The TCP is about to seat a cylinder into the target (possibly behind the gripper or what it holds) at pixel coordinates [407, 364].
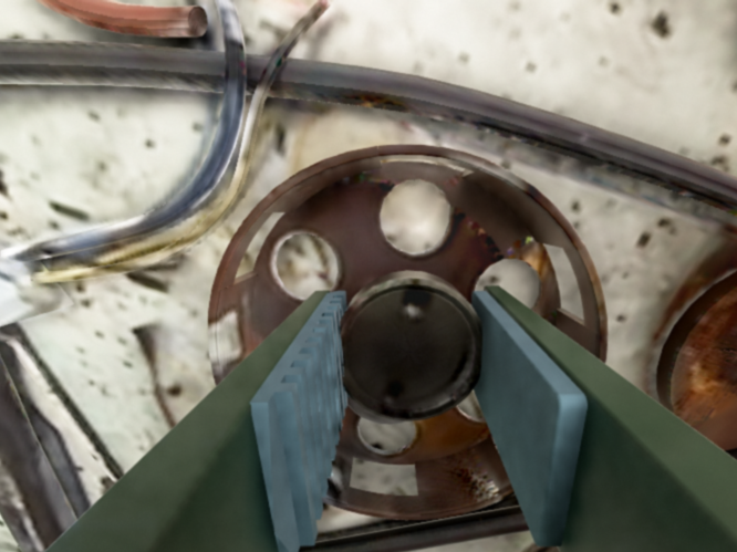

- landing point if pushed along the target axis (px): [407, 336]
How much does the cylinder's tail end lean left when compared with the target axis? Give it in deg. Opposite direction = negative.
0
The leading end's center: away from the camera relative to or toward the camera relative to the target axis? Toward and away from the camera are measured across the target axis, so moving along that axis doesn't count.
toward
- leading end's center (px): [407, 337]
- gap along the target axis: 0.8 mm
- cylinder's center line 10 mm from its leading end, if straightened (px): [408, 353]
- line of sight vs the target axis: 25°
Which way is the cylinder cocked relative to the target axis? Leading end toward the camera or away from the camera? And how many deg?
0°
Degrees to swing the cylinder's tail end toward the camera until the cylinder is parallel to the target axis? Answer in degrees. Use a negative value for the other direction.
0
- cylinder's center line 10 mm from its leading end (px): [408, 353]
